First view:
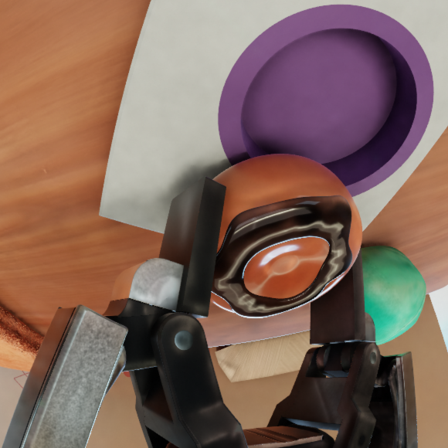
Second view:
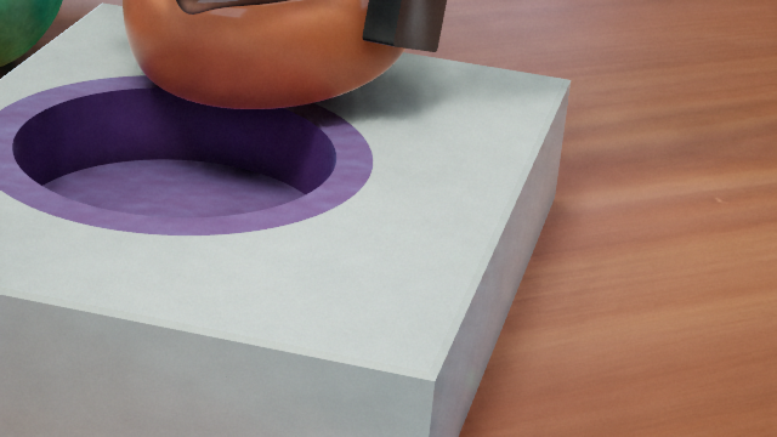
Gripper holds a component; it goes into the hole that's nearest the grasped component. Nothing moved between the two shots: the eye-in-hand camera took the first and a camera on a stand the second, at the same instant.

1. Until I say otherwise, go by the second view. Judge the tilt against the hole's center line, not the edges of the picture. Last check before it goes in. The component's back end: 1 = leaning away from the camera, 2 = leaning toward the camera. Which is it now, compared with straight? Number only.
2
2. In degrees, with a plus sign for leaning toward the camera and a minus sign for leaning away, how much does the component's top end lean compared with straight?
+8°
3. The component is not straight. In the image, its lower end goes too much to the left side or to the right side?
right
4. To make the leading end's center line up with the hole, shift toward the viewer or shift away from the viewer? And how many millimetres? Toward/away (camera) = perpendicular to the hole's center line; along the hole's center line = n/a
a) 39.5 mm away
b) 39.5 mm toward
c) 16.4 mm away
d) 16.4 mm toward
b
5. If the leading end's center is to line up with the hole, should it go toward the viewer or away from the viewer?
Toward
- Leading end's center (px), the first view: (265, 220)
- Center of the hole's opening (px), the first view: (334, 120)
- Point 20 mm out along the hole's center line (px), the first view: (354, 156)
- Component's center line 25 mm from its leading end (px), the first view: (287, 270)
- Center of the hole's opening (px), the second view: (176, 147)
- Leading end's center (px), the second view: (274, 45)
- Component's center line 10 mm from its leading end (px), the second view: (269, 2)
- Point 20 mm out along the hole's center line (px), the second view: (179, 49)
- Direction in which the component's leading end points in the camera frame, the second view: [0.06, 0.83, 0.55]
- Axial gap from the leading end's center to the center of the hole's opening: 7.6 mm
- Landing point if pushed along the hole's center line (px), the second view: (272, 78)
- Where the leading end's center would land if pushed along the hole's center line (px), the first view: (263, 206)
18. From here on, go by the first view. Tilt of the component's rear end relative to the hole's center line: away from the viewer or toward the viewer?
Toward
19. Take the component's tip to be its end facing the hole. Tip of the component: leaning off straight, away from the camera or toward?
Away
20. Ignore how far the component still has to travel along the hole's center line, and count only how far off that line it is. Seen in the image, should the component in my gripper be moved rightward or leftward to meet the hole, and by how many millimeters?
Rightward, 33.2 mm
